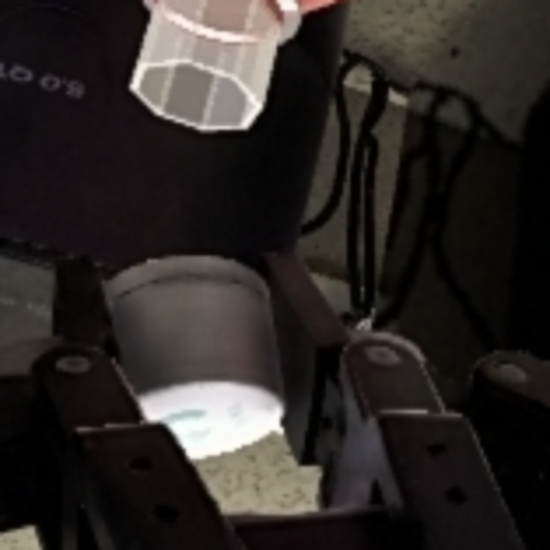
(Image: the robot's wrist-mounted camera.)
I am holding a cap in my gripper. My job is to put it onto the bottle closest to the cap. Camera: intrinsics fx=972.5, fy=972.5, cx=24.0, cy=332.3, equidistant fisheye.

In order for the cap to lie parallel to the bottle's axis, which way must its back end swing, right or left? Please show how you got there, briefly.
Leading end at (180, 304)
20 mm back along its center line: (194, 407)
If it were straight, that would be at (151, 413)
The difference has a component of 38.7 px right
At about 5.95 px/mm, that's 38.7 / 5.95 = 6.5 mm
Its back end leans asin(6.5 / 20) = 19° that way, so its leading end points left
Final answer: left

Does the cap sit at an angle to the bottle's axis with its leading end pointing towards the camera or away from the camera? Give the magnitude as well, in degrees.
away, 17°
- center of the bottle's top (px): (195, 97)
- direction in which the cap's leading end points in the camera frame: [-0.04, -0.86, 0.51]
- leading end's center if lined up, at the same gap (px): (142, 296)
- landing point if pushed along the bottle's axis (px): (230, 103)
